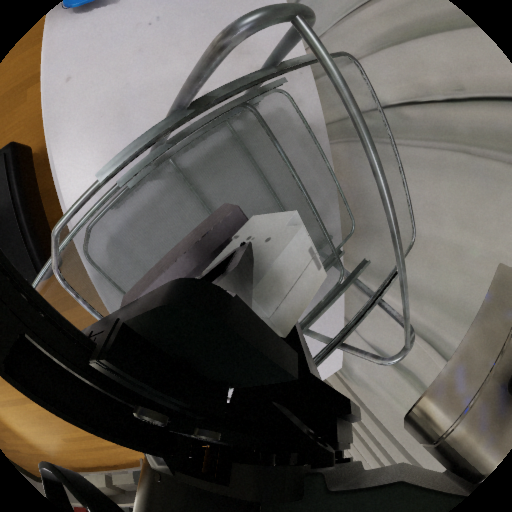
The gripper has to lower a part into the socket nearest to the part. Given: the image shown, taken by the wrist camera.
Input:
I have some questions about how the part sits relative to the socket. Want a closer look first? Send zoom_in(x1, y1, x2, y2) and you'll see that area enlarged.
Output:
zoom_in(70, 140, 330, 400)
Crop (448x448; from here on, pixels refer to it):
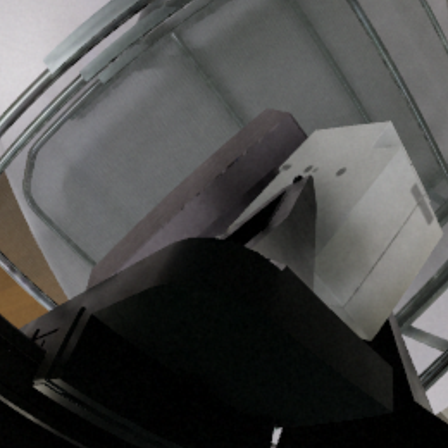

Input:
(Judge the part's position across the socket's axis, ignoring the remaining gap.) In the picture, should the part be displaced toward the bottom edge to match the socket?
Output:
Yes

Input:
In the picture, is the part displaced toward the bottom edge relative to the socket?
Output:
No

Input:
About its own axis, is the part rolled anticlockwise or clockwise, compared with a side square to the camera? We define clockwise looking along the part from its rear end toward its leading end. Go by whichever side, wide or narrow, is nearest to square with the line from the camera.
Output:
clockwise
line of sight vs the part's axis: 31°
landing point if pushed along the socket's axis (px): [271, 217]
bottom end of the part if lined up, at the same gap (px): [238, 278]

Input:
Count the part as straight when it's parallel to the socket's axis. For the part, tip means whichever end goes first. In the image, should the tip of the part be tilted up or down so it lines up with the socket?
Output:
up

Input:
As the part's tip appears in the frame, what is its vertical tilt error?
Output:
Tip tilted down
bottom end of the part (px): [280, 227]

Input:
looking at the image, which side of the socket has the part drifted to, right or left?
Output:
right

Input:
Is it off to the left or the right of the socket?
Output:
right
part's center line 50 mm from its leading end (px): [375, 261]
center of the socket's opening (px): [232, 265]

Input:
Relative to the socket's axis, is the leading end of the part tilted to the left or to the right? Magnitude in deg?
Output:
left, 11°

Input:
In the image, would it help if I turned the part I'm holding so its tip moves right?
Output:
Yes
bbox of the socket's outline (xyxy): [131, 166, 328, 349]
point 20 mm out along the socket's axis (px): [244, 290]
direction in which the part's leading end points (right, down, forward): [-0.57, -0.12, 0.81]
